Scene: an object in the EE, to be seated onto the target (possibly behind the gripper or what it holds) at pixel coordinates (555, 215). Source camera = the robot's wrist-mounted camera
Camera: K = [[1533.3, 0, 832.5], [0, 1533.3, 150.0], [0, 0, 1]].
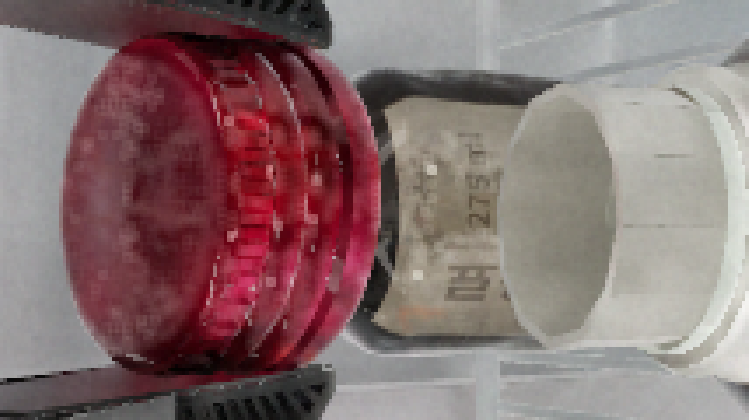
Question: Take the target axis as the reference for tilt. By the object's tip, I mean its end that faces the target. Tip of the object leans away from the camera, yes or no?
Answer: Yes
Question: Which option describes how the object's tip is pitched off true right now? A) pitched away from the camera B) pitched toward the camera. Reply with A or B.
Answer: A
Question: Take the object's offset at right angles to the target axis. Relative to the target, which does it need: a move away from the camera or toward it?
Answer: toward
